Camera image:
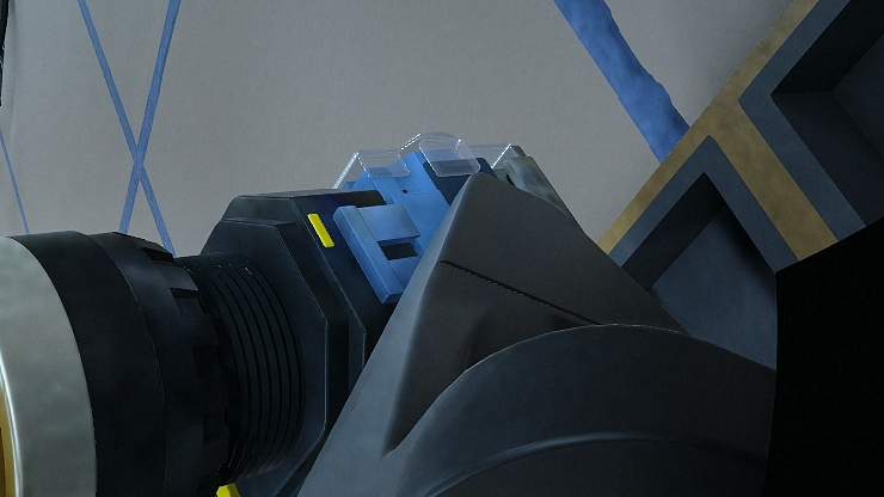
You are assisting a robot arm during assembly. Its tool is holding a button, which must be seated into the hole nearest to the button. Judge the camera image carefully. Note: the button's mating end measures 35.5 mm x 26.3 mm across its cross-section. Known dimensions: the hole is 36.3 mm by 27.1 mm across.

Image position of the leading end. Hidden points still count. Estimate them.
(503, 303)
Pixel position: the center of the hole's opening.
(683, 323)
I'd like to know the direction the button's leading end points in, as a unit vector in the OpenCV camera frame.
[0.72, -0.10, 0.69]
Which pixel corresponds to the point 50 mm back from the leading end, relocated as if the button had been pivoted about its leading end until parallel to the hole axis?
(88, 383)
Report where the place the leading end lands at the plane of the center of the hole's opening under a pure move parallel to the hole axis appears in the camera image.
(688, 268)
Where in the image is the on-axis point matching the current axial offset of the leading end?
(500, 365)
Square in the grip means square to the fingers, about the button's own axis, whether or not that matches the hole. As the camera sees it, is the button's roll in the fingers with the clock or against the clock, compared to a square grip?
with the clock
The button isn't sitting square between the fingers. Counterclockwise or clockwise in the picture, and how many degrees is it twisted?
Clockwise, 5.7°
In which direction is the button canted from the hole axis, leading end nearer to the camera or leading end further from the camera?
further
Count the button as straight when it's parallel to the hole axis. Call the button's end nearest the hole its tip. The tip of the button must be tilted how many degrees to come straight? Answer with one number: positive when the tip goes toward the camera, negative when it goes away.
+10.4°
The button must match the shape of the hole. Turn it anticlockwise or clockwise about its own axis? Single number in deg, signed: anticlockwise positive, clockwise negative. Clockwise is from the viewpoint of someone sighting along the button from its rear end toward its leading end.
-0.8
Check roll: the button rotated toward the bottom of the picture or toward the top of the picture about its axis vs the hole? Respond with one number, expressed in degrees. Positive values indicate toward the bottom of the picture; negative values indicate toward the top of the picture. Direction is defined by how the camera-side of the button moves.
-0.8
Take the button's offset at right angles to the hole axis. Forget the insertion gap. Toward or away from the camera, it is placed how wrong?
Too much toward the camera
